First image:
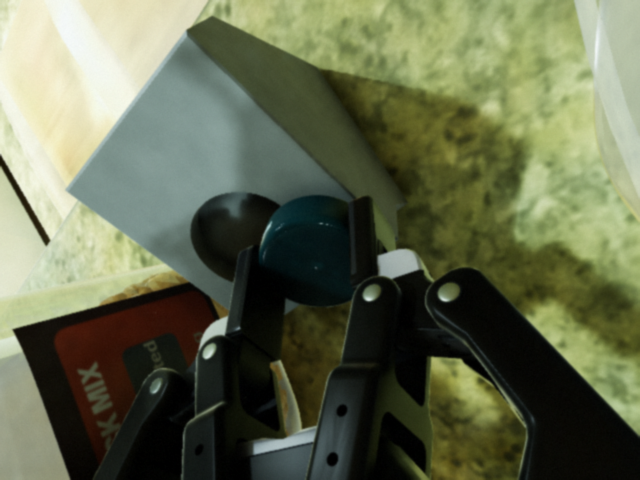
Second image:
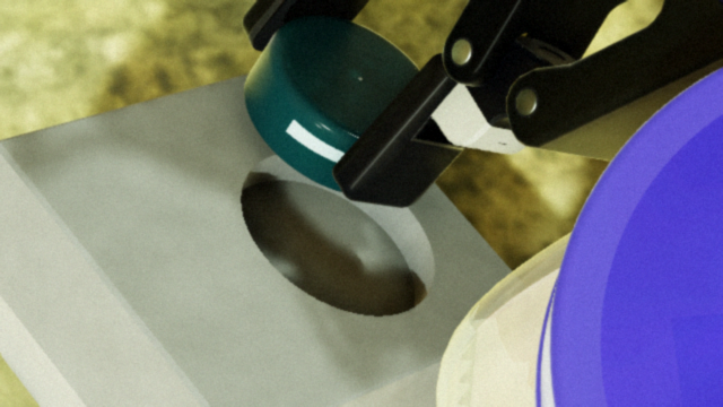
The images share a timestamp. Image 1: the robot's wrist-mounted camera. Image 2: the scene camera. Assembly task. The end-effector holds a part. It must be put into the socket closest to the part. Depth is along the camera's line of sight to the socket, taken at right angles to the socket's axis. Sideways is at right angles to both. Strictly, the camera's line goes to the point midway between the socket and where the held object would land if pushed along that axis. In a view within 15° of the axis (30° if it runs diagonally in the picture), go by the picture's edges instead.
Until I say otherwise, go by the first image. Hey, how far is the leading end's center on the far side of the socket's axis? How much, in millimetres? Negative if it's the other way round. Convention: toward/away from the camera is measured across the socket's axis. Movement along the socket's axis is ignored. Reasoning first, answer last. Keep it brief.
The first image: leading end at [320, 242], socket at [247, 243]
The second image: leading end at [328, 125], socket at [339, 231]
Let g be the gap along the axis, d the offset away from the first image's camera, and s the offset to the right in the first image
s ≈ 25.9 mm
In the first image it looks -9.9 mm out along the axis: 0.63 g + 0.77 d - 0.09 s = -9.9
In the second image it looks -14.6 mm across the axis (right is positive): 1.0 d - 0.1 s = -14.6
Solving: g = 2.7 mm, d = -12.0 mm
Answer: -12.0

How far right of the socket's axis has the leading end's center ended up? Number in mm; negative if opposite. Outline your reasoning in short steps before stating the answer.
Leading end at [320, 242], socket at [247, 243]
Gap along the axis ≈ 3.0 mm
Pushed straight in, it lands at [321, 237]
Its miss has a component of 68.9 px right
Scale that way ≈ 2.67 px/mm
Offset = 68.9 / 2.67 = 25.8 mm
Answer: 25.8

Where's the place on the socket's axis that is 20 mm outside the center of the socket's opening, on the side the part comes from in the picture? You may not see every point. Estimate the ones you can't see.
[234, 276]

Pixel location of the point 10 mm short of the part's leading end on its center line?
[317, 259]

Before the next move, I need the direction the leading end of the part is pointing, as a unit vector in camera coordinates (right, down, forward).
[0.09, -0.60, 0.79]

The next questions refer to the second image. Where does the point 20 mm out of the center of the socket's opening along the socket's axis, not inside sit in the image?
[383, 166]

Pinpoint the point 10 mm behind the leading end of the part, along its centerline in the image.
[350, 93]

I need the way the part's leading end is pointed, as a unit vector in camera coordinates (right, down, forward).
[-0.47, 0.66, 0.59]

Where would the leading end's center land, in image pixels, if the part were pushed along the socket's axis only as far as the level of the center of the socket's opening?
[322, 135]
